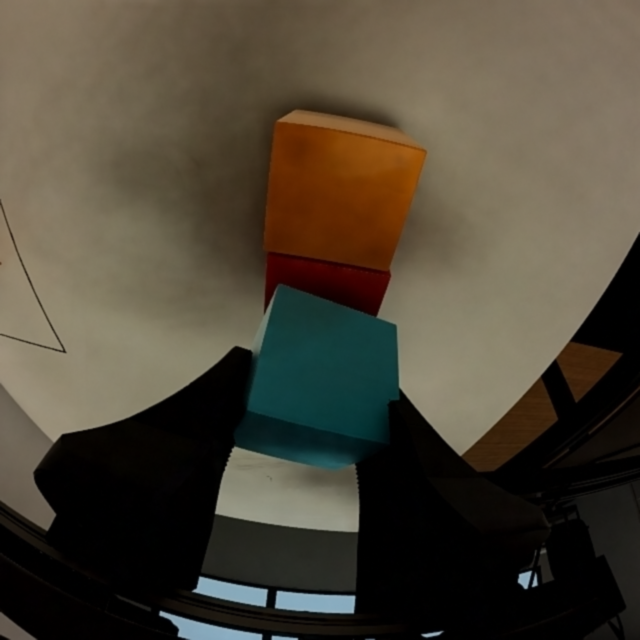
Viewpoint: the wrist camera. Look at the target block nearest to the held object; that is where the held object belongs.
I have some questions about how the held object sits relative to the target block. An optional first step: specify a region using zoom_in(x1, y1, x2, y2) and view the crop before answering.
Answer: zoom_in(190, 210, 510, 530)
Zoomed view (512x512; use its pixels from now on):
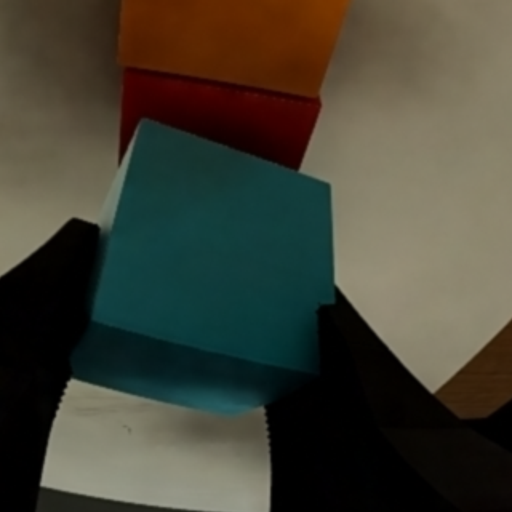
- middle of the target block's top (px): (208, 164)
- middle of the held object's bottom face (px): (203, 203)
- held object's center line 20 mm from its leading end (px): (191, 285)
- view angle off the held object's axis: 55°
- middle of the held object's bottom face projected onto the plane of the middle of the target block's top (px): (205, 185)
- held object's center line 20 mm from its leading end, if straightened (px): (195, 277)
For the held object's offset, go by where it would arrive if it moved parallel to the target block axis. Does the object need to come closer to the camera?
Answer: Yes.
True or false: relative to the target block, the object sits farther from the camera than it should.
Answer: True
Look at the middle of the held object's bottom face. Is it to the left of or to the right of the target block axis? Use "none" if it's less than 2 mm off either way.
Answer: none
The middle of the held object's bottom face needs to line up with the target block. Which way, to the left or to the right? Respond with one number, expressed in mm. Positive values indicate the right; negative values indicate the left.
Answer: 0.3
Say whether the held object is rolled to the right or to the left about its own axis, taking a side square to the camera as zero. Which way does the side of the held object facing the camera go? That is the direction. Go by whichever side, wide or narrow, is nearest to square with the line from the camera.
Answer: right
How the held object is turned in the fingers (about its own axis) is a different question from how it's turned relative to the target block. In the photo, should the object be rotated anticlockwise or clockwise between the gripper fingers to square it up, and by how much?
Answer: It should be rotated 10° anticlockwise between the fingers.
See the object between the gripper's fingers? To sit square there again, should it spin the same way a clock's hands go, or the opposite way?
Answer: It should spin the opposite way to a clock's hands, by 10°.
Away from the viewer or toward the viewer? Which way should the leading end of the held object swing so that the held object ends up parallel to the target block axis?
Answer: away
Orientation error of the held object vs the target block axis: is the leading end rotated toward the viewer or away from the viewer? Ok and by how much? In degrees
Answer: 10° toward
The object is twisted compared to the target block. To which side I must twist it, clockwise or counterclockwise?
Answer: Counterclockwise
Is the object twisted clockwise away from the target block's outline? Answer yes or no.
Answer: Yes
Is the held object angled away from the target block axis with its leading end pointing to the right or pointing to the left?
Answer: right
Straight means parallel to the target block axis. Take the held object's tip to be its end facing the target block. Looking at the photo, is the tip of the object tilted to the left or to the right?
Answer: To the right.
